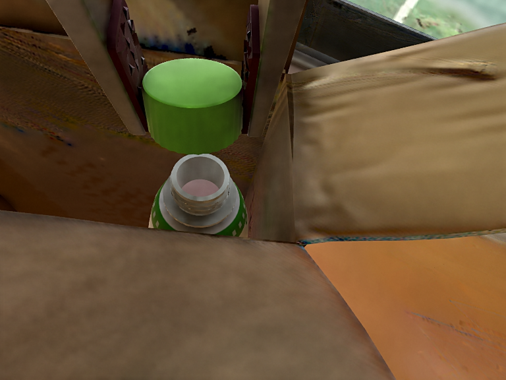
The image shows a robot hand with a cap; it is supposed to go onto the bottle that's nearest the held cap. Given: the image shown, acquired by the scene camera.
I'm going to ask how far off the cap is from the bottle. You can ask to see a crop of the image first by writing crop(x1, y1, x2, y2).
crop(110, 50, 310, 250)
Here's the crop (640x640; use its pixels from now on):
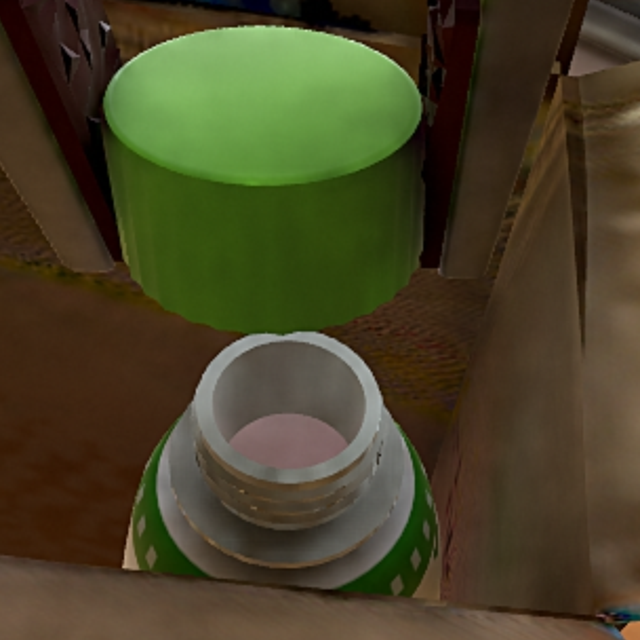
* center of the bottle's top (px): (290, 402)
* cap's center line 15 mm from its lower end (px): (267, 107)
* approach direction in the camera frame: [-0.15, 0.50, 0.85]
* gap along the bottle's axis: 32.5 mm
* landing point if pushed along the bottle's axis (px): (276, 402)
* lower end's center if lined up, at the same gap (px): (292, 238)
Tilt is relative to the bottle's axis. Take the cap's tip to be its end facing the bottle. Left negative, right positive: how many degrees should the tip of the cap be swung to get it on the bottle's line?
-3°
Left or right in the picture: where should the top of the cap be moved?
Right
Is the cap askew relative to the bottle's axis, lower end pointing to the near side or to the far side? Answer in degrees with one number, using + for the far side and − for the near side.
-12
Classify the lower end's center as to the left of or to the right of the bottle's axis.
left
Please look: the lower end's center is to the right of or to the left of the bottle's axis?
left
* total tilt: 13°
